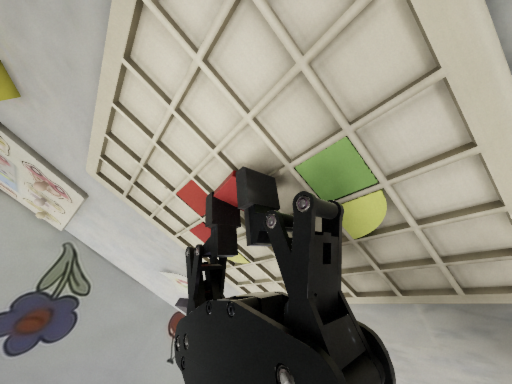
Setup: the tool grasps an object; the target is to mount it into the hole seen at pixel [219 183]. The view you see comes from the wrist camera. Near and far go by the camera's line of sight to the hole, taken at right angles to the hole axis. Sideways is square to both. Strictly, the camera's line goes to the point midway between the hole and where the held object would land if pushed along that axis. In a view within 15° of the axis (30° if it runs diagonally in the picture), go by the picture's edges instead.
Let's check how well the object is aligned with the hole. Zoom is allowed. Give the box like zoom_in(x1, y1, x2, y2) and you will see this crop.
zoom_in(130, 70, 350, 290)
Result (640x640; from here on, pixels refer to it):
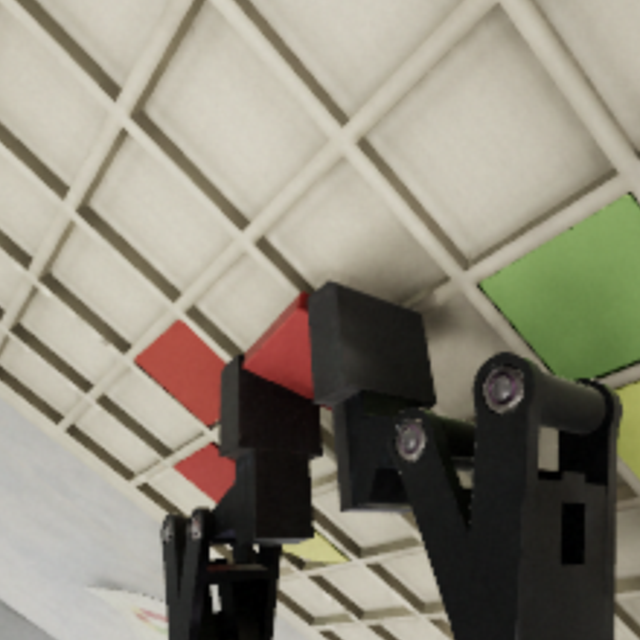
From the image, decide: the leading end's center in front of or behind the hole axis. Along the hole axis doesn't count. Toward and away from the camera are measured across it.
in front
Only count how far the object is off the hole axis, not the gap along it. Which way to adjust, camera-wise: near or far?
Far.
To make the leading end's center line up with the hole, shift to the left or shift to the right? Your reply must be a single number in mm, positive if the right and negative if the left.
-14.1
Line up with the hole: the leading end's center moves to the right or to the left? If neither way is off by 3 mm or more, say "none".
left
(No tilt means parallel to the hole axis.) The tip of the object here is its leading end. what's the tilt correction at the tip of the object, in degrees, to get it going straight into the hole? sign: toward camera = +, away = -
-6°
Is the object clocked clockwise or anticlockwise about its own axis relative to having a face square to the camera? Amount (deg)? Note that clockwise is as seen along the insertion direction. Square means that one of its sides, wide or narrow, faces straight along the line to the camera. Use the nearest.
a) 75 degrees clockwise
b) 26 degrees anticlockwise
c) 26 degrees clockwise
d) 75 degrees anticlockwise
c
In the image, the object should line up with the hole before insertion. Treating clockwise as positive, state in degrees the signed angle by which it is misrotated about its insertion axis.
-7°
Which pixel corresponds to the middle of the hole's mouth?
(259, 330)
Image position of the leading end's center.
(330, 354)
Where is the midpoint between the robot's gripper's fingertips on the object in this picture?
(312, 350)
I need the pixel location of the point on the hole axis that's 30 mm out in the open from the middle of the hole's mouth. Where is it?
(175, 430)
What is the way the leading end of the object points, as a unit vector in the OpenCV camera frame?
[0.09, -0.82, 0.56]
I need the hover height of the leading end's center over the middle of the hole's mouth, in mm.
7.0
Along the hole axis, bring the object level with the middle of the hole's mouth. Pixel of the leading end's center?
(343, 333)
